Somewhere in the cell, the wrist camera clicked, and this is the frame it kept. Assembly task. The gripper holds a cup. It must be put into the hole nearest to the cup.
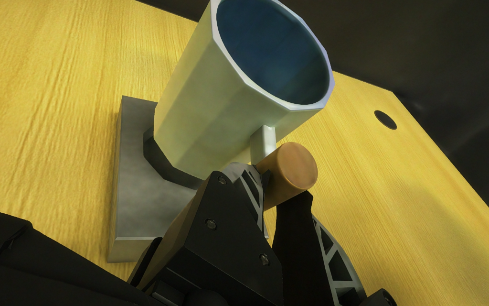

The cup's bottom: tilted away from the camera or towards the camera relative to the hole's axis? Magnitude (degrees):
away, 13°

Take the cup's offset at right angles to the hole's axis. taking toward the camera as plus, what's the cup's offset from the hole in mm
+13.4 mm

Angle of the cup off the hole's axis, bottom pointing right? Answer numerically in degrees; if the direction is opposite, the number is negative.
-8

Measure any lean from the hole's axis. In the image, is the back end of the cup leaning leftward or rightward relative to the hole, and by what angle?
Rightward, 8°
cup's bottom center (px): x=202, y=133
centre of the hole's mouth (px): x=189, y=150
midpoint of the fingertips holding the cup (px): x=270, y=171
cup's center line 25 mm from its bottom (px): x=215, y=117
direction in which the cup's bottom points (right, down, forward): [-0.51, 0.41, 0.76]
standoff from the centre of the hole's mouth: 37.0 mm
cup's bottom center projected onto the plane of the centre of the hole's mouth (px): x=188, y=161
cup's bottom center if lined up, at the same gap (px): x=203, y=122
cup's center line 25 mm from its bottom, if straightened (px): x=213, y=110
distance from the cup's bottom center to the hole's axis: 13.7 mm
